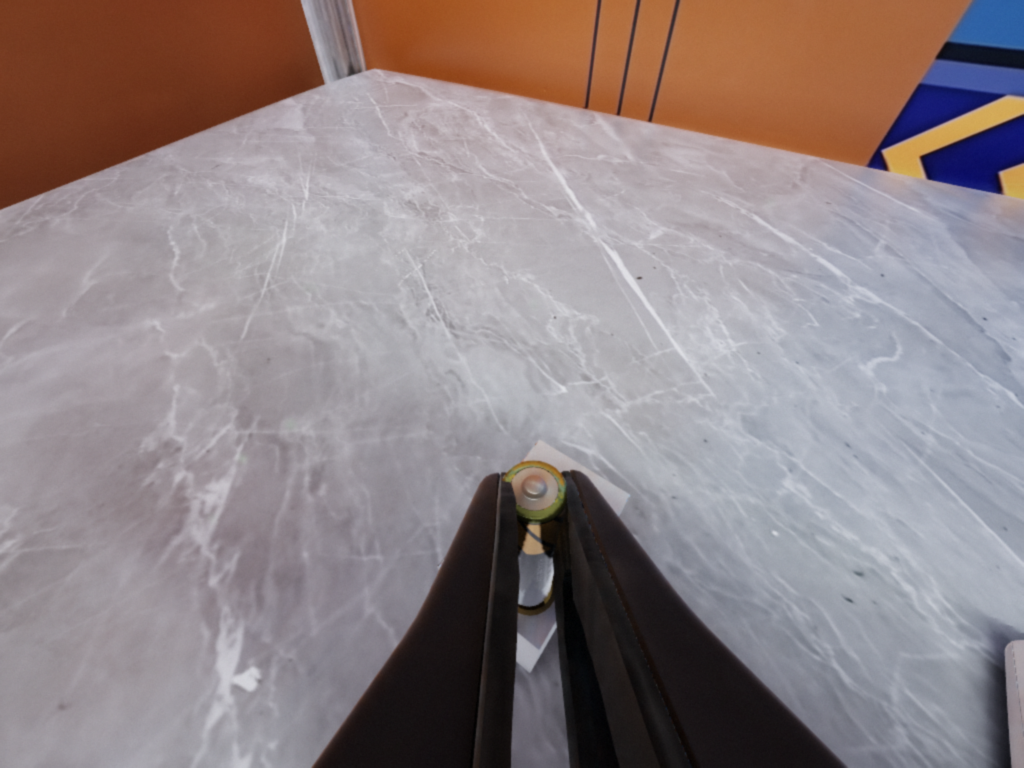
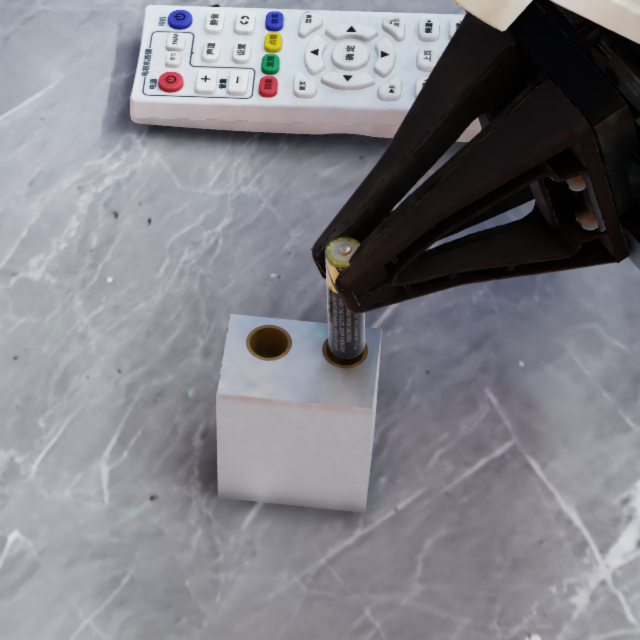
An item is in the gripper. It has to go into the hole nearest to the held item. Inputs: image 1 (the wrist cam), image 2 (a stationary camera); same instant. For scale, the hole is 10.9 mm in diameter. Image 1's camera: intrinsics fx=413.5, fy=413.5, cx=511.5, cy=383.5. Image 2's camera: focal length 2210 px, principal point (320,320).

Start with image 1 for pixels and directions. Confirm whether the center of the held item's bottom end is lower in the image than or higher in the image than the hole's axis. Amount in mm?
0.3 mm lower

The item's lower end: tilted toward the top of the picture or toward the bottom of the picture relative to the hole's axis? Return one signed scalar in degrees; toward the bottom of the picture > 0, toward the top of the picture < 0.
4

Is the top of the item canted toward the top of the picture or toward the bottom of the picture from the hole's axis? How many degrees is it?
4° up
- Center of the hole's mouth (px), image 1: (529,583)
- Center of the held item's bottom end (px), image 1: (528,582)
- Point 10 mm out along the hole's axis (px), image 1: (531,571)
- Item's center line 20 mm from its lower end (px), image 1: (530,548)
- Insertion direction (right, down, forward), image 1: [0.00, 0.63, 0.77]
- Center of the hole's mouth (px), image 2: (345,350)
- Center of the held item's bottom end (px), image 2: (346,345)
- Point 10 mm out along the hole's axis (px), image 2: (346,328)
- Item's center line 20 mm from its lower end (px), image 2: (345,302)
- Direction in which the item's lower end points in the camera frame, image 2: [0.03, 0.59, 0.81]
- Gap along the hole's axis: 2.4 mm
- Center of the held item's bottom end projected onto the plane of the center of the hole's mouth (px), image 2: (346,350)
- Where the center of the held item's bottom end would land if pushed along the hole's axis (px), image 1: (528,585)

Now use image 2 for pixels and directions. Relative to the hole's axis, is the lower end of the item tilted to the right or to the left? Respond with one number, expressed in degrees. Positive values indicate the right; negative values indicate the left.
3

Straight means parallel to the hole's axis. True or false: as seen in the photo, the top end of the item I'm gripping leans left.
True
